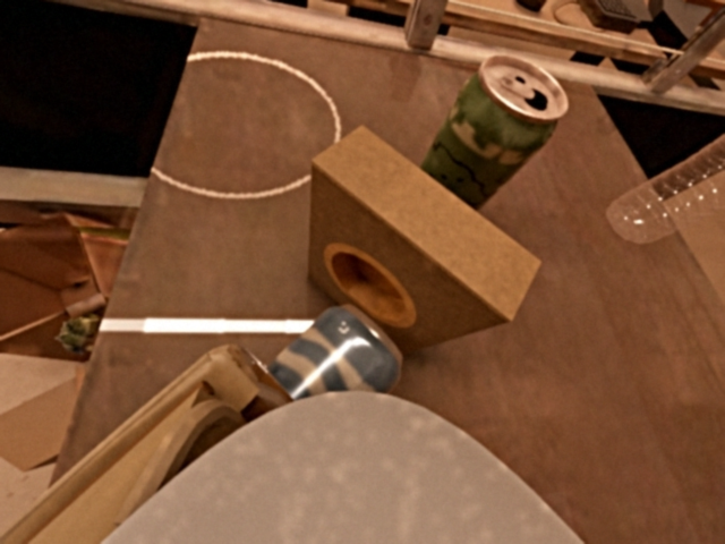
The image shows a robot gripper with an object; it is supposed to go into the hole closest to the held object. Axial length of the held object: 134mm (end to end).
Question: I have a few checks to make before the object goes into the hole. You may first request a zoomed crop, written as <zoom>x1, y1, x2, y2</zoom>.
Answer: <zoom>280, 180, 520, 420</zoom>
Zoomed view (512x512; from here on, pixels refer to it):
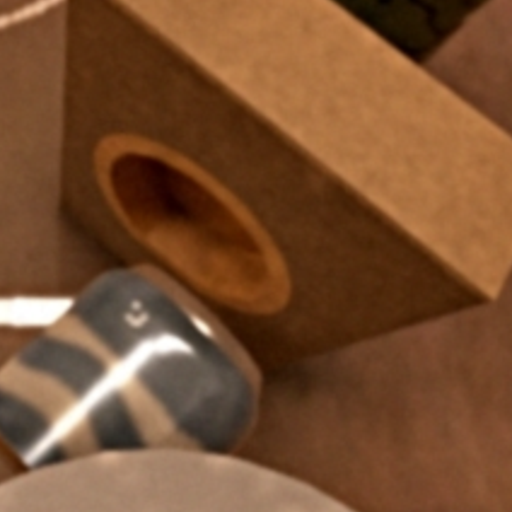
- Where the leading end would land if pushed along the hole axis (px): (236, 275)
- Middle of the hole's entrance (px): (184, 230)
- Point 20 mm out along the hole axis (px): (137, 284)
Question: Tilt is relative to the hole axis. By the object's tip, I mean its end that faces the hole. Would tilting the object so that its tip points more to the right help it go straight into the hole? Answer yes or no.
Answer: no
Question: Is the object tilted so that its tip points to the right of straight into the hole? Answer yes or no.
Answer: yes
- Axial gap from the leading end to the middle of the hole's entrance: 17 mm
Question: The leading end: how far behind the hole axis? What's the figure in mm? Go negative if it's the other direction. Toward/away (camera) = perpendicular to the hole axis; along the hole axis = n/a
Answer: 0
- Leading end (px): (200, 322)
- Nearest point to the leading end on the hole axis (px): (145, 274)
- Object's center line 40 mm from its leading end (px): (84, 444)
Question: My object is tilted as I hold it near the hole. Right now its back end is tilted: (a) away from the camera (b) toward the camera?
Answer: a
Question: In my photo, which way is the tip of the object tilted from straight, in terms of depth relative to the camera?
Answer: Toward the camera
